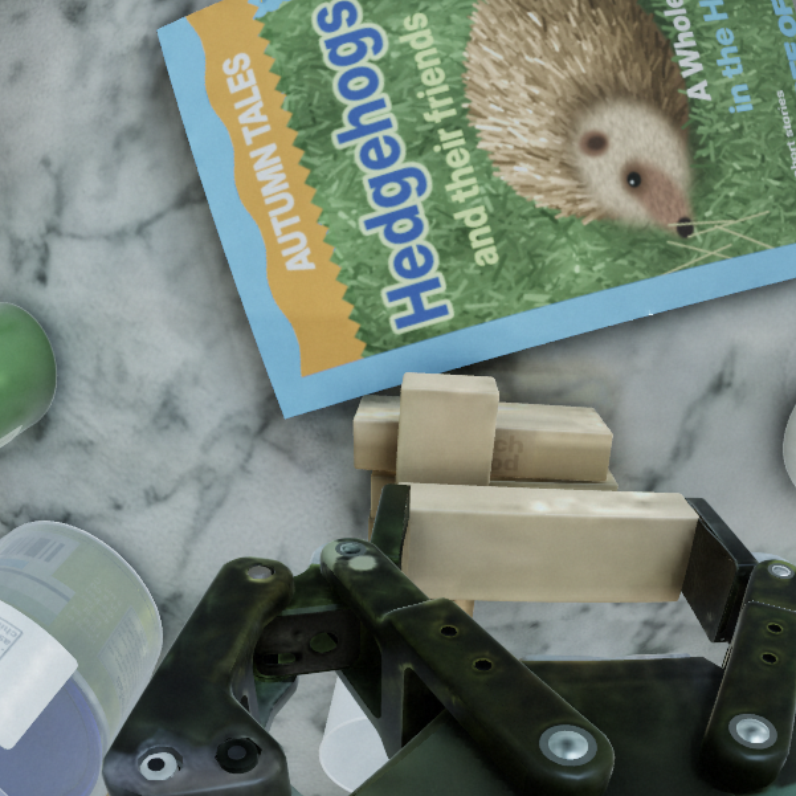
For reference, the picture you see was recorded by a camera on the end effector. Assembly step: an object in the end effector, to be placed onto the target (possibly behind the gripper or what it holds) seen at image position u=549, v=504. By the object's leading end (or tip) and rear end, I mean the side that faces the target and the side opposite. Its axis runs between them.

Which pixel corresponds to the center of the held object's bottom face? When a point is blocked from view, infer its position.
(539, 531)
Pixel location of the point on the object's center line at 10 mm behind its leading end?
(544, 550)
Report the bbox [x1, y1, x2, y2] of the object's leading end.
[395, 480, 681, 573]
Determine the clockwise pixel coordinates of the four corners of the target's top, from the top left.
(481, 479), (620, 484), (612, 527), (478, 524)
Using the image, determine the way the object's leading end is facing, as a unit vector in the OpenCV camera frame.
[0.01, -0.33, 0.94]
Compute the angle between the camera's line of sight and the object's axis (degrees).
29°
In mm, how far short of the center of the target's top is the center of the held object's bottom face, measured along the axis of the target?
23.3 mm
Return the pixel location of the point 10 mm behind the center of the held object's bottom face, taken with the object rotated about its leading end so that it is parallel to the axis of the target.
(544, 550)
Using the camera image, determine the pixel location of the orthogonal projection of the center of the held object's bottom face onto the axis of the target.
(563, 543)
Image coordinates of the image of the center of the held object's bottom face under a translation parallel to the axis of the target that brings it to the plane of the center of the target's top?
(528, 492)
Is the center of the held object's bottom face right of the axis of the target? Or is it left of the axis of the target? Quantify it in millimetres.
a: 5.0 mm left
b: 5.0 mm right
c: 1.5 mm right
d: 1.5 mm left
a
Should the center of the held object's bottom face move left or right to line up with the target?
right
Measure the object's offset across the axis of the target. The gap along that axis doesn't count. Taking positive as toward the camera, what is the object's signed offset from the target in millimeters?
+6.0 mm
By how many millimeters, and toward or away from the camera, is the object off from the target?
6.0 mm toward the camera.
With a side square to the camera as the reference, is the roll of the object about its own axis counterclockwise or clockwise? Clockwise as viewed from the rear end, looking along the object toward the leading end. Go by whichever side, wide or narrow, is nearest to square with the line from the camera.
clockwise
